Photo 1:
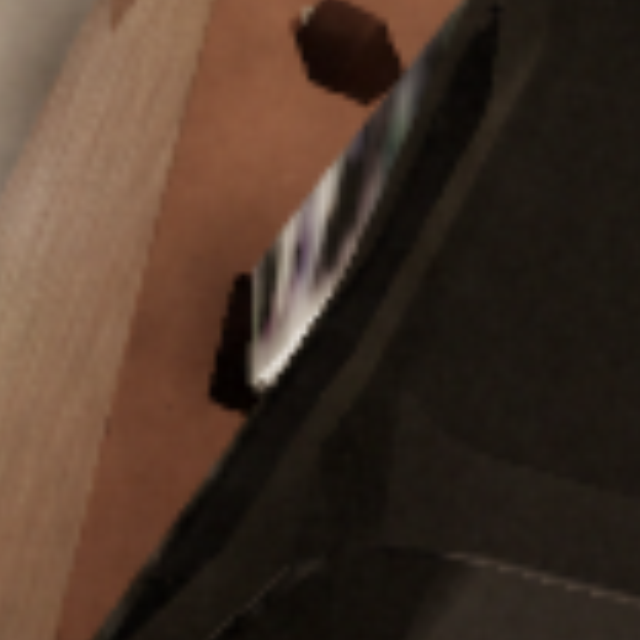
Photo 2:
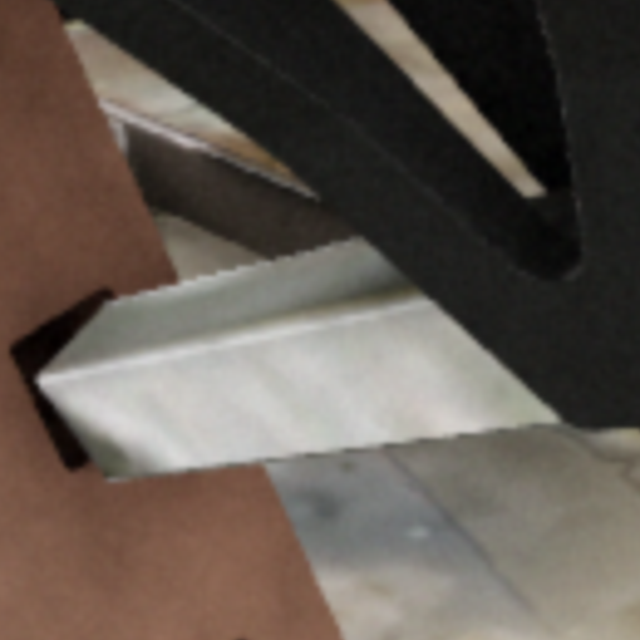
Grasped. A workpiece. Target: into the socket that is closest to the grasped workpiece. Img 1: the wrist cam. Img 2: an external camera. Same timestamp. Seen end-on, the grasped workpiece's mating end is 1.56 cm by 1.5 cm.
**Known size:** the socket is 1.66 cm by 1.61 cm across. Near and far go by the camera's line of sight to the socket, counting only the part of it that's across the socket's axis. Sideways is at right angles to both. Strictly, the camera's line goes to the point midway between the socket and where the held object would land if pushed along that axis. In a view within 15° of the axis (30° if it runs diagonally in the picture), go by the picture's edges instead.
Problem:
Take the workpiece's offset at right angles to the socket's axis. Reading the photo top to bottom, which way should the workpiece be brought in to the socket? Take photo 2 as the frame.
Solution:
Toward the top
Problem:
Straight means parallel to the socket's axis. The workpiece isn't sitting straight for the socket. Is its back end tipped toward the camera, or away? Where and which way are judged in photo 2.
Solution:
Away
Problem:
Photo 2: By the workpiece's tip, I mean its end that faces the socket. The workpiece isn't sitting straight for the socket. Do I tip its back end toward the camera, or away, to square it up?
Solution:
Toward
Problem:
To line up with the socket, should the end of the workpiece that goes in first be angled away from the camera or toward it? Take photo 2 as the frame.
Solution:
away
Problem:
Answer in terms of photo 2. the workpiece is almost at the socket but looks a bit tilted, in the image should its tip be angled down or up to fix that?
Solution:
its tip should be angled up.
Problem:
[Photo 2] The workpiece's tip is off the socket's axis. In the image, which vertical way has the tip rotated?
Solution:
Down
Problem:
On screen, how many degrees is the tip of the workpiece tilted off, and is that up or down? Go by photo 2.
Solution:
3°, down
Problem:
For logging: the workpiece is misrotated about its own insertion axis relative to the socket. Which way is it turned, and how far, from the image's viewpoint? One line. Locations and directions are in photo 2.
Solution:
counterclockwise 11 degrees
